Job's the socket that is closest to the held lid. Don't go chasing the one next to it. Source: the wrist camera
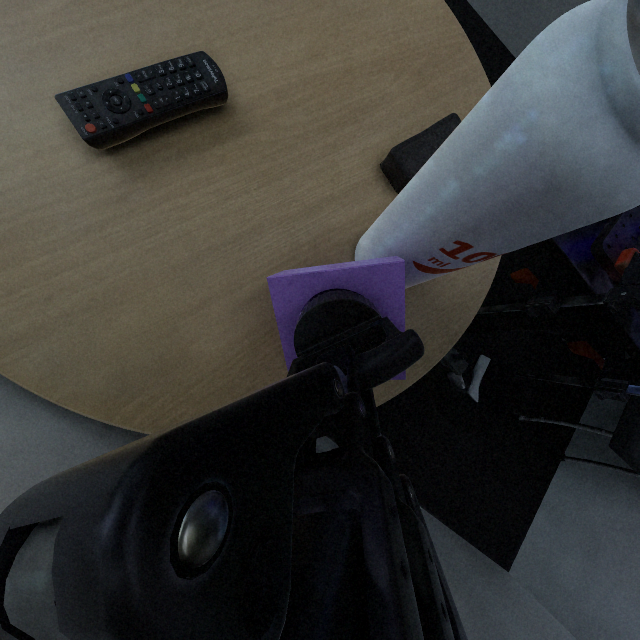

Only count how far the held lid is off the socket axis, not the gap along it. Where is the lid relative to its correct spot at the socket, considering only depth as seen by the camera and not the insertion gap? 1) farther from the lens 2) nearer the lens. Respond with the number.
2

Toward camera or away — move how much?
2.3 mm away from the camera.

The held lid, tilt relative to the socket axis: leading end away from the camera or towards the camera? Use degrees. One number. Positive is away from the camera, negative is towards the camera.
-2
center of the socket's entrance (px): x=338, y=329
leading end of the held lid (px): x=339, y=330
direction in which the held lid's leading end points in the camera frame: [0.05, -0.43, 0.90]
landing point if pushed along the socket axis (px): x=340, y=327
